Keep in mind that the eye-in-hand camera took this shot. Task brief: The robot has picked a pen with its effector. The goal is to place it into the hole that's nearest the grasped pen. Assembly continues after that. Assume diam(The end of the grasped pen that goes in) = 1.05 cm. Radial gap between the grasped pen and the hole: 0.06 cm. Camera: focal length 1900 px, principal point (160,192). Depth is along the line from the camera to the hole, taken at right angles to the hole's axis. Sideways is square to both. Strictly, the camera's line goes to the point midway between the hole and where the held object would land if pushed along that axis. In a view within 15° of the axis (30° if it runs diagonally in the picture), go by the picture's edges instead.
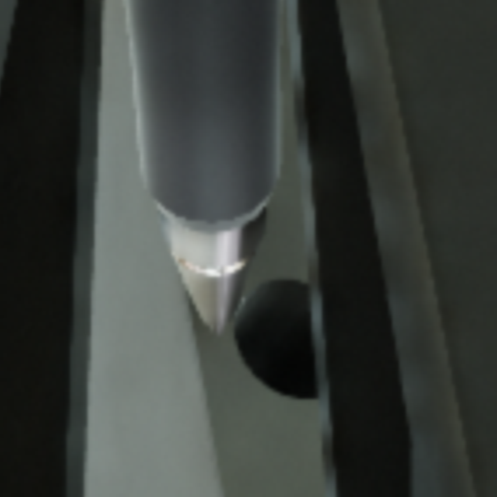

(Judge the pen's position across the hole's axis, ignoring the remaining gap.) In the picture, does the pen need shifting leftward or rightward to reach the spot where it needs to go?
It needs shifting rightward.

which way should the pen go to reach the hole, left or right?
right

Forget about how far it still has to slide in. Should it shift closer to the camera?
No

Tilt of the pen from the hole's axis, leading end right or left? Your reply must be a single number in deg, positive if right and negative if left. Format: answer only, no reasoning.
19

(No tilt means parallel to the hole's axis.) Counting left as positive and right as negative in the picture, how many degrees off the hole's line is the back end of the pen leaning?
19°
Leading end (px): (218,331)
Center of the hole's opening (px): (295,338)
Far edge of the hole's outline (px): (330,296)
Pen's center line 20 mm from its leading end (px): (212,201)
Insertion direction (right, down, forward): [-0.31, 0.48, 0.82]
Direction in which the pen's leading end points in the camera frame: [0.05, 0.56, 0.82]
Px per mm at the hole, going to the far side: 9.3
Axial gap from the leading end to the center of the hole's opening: 1.4 mm
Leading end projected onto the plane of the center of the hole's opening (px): (212,338)
